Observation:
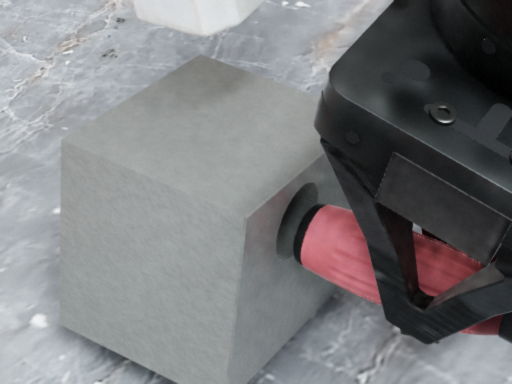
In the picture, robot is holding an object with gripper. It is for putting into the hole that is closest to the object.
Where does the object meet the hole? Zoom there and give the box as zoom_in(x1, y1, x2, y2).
zoom_in(220, 80, 490, 350)
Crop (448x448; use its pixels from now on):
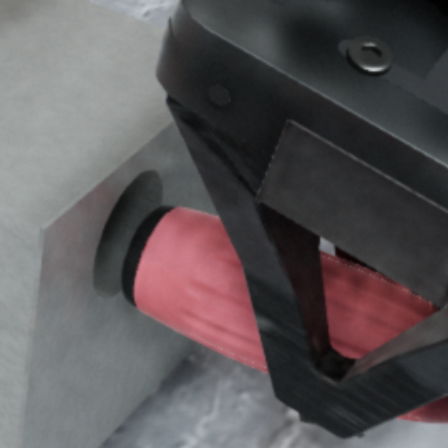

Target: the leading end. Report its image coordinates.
[138, 250]

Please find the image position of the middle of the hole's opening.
[128, 234]

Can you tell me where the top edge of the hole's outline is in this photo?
[155, 170]

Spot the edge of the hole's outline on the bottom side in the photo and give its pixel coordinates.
[101, 298]

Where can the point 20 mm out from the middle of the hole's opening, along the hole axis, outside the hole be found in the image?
[229, 276]

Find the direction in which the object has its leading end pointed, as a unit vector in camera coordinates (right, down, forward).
[-0.86, -0.34, 0.39]

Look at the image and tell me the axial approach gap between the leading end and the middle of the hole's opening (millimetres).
2 mm

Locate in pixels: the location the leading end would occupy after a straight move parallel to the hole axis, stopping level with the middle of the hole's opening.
[126, 244]

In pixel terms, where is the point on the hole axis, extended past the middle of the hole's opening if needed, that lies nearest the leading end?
[140, 239]

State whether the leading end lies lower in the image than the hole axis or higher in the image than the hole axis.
lower

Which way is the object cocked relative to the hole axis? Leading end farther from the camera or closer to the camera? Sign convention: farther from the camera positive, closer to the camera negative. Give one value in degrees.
0

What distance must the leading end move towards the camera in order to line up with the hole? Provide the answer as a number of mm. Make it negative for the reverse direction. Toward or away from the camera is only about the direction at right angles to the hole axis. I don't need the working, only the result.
1

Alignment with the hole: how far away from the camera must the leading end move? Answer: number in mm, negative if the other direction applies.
-1

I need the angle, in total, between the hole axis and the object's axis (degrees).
1 degree
